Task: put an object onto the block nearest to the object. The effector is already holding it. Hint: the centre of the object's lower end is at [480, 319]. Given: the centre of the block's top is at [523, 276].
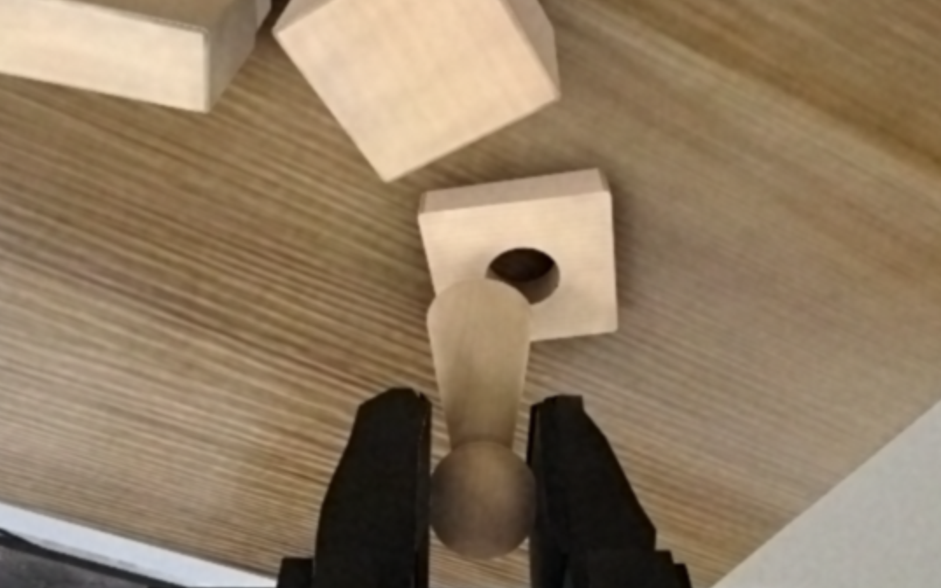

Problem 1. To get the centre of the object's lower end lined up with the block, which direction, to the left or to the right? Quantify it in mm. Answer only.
11 mm right

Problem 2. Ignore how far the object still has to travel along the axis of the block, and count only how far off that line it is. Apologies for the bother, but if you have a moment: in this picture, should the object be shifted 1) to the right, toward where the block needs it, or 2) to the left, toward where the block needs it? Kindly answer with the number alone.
1

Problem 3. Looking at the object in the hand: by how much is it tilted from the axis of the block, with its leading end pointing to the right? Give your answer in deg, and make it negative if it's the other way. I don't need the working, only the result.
-1
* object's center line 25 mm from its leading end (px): [481, 398]
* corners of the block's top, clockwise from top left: [415, 213], [611, 189], [620, 332], [448, 350]
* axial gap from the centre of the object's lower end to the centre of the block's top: 16 mm
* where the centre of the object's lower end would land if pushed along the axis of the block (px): [480, 276]
